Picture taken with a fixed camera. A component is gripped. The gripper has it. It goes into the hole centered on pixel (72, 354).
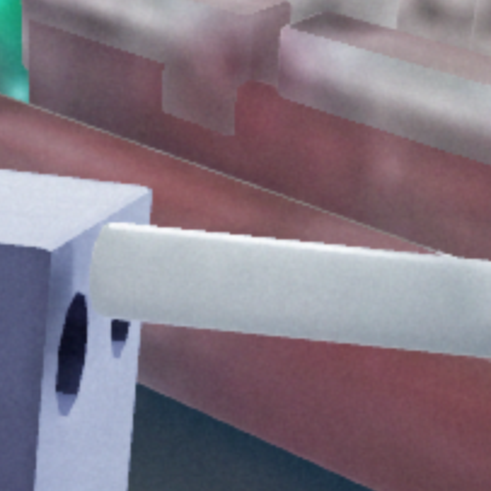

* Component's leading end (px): (97, 269)
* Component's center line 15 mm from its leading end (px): (318, 292)
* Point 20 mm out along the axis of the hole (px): (349, 387)
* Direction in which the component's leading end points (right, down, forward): [-0.99, -0.10, 0.02]
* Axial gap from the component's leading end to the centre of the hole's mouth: 2 mm
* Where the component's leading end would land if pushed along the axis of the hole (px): (64, 265)
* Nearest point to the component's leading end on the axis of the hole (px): (104, 358)
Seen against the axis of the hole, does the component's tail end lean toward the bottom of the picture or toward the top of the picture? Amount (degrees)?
1° up
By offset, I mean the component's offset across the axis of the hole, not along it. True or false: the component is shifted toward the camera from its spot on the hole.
True
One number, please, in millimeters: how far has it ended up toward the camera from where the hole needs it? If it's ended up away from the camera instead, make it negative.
+6 mm
